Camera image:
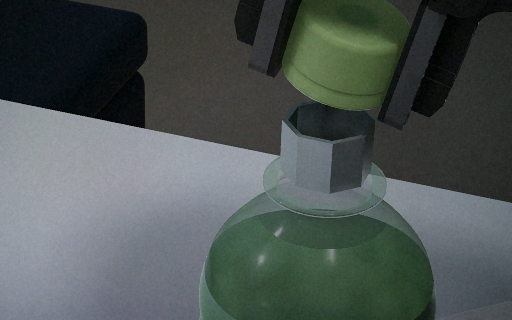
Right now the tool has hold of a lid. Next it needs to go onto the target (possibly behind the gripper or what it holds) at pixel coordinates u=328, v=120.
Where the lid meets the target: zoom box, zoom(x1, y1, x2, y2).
zoom(200, 0, 450, 250)
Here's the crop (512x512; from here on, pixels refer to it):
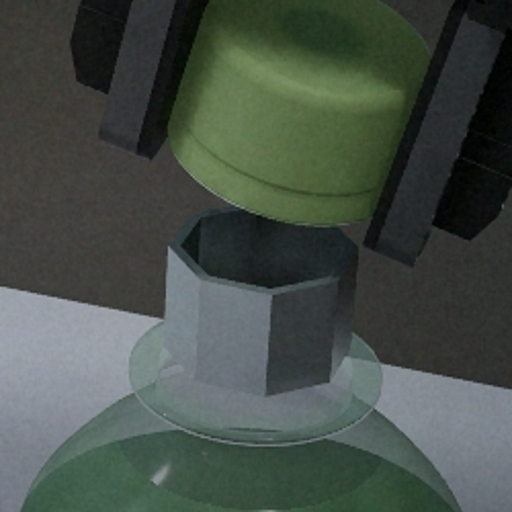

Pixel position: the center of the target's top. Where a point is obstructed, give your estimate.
(263, 246)

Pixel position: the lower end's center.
(282, 154)

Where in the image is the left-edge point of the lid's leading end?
(167, 126)

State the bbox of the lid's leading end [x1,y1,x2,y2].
[167, 86, 395, 226]

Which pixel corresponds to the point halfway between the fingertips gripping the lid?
(291, 126)

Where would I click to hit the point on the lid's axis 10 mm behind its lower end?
(304, 87)

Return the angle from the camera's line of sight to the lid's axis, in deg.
58

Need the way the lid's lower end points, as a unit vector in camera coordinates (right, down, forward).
[-0.23, 0.77, 0.59]

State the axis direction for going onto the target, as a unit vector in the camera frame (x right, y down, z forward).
[-0.03, 0.86, 0.51]

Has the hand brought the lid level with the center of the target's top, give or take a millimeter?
No

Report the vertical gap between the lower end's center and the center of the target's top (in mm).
13.4

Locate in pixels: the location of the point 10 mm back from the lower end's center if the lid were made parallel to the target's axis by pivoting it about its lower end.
(287, 81)

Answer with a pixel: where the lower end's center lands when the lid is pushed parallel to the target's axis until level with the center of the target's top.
(275, 249)

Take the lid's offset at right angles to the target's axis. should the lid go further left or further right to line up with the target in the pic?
further left

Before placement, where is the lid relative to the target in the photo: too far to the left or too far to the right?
It's too far to the right.

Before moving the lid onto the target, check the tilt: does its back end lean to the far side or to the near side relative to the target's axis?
Near side

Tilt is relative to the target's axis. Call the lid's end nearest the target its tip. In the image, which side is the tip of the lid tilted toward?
Left

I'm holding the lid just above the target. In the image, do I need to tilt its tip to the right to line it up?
Yes
